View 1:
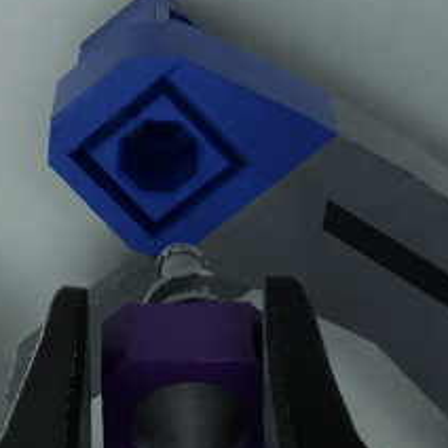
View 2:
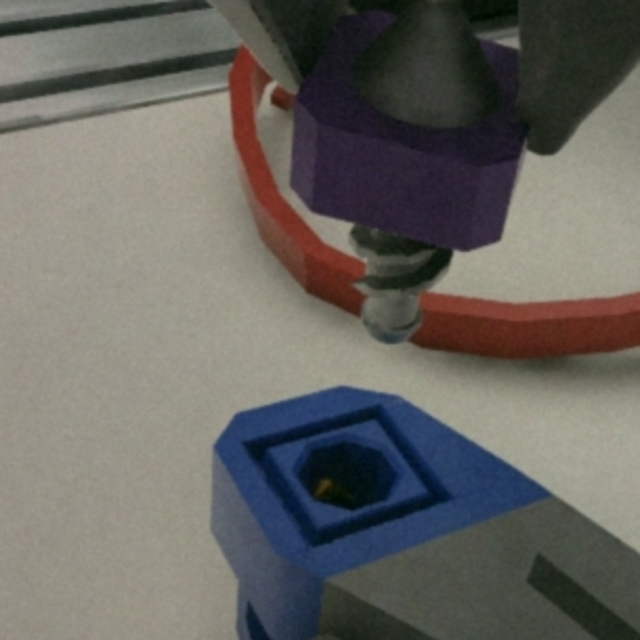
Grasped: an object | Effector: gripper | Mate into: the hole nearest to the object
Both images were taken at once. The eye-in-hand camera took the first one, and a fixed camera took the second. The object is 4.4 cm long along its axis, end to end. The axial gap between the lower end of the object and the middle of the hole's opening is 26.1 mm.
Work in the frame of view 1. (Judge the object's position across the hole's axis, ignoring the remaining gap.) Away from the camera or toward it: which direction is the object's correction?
Toward the camera.
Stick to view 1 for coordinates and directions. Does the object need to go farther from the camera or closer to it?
Closer to the camera, by 2.4 mm.
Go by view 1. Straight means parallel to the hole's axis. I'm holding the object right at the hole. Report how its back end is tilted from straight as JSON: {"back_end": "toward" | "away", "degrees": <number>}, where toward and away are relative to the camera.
{"back_end": "away", "degrees": 7}
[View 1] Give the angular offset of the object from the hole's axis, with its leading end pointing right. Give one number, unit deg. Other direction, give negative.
-2
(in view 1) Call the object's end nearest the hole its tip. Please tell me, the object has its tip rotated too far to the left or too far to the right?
Too far to the left.
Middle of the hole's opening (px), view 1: (160, 159)
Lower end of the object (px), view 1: (180, 256)
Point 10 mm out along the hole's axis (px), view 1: (159, 188)
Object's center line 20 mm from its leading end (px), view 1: (185, 350)
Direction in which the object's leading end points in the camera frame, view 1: [0.00, -0.52, 0.85]
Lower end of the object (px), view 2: (389, 329)
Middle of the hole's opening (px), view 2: (349, 470)
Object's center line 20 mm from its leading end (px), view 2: (409, 196)
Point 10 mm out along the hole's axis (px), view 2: (356, 413)
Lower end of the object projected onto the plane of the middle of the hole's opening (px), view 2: (367, 488)
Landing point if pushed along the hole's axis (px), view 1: (179, 173)
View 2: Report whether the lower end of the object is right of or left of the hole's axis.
Right
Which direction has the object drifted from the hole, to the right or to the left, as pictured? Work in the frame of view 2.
It has drifted to the right.
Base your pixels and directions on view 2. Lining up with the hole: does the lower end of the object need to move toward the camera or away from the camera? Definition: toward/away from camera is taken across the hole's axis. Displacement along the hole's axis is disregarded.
Away
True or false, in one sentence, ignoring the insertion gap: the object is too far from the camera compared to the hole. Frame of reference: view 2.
False, it is not too far from the camera.
